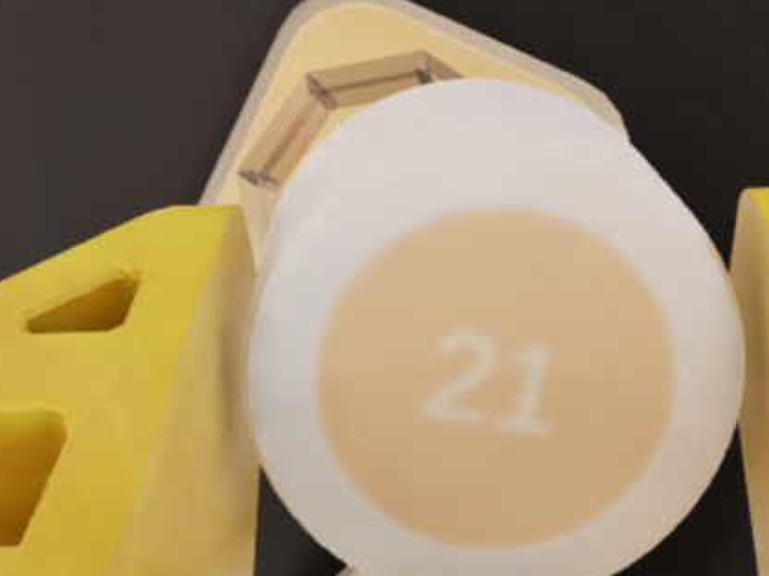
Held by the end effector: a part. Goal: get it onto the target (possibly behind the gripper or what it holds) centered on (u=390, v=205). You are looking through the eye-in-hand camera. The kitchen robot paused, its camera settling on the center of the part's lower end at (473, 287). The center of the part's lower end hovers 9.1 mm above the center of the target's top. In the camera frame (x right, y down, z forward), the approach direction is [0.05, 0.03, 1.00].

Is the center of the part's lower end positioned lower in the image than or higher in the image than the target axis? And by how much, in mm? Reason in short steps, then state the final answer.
Leading end at (473, 287), target at (390, 205)
Gap along the axis ≈ 9.1 mm
Pushed straight on, it lands at (474, 286)
Its miss has a component of 81.1 px down in the image
Scale that way ≈ 13.76 px/mm
Offset = 81.1 / 13.76 = 5.9 mm
So: 5.9 mm lower

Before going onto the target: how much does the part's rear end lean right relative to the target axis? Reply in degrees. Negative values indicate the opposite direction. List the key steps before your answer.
Leading end at (473, 287)
10 mm back along its center line: (484, 333)
If it were straight, that would be at (471, 289)
The difference has a component of 12.1 px right
At about 16.52 px/mm, that's 12.1 / 16.52 = 0.7 mm
Its rear end leans asin(0.7 / 10) = 4° that way, so its leading end points left
So: 4

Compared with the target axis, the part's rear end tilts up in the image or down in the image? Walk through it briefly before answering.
Leading end at (473, 287)
10 mm back along its center line: (484, 333)
If it were straight, that would be at (471, 289)
The difference has a component of 43.6 px down in the image
At about 16.52 px/mm, that's 43.6 / 16.52 = 2.6 mm
Its rear end leans asin(2.6 / 10) = 15° that way, so its leading end points up in the image
So: Down
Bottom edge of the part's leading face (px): (469, 486)
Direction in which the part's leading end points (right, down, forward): [-0.03, -0.23, 0.97]
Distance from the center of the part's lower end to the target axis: 8.5 mm
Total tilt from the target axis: 16 deg
